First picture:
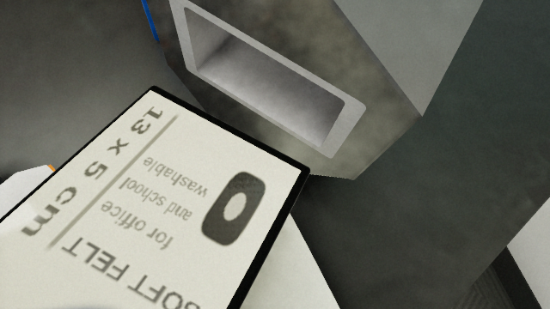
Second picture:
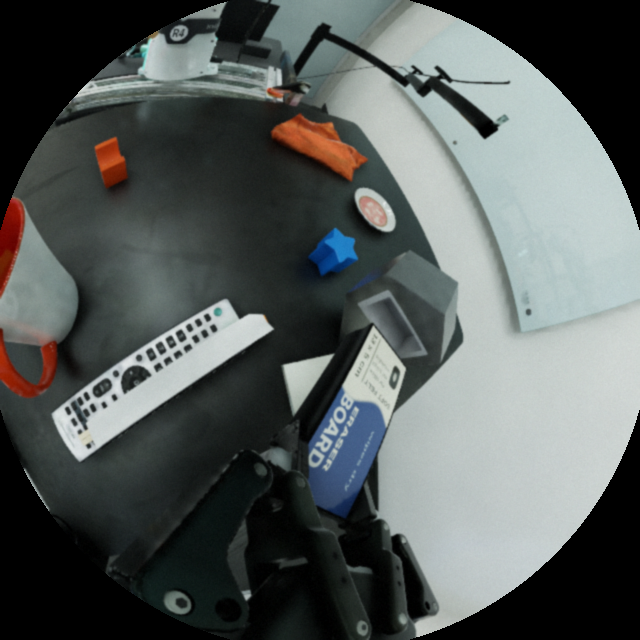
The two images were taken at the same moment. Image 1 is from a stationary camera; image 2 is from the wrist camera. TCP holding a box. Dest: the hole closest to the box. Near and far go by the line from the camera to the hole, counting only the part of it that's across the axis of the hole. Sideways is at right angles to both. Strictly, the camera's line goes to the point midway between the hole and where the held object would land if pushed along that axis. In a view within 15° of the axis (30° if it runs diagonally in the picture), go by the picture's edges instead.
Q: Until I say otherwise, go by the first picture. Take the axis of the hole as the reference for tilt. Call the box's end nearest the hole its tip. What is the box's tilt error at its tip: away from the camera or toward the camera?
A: The tip is off by 14° away from the camera.
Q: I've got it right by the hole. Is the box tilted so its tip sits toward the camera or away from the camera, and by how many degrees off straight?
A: Tip away from the camera, 14°
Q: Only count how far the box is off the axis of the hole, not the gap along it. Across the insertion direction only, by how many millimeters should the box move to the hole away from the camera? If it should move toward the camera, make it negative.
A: -3.7 mm
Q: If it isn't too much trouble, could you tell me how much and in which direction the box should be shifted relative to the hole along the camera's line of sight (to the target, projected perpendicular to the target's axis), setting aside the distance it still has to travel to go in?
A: 3.7 mm toward the camera
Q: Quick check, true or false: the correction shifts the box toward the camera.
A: True
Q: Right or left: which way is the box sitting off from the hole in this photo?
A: right
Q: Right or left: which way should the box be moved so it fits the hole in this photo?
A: left
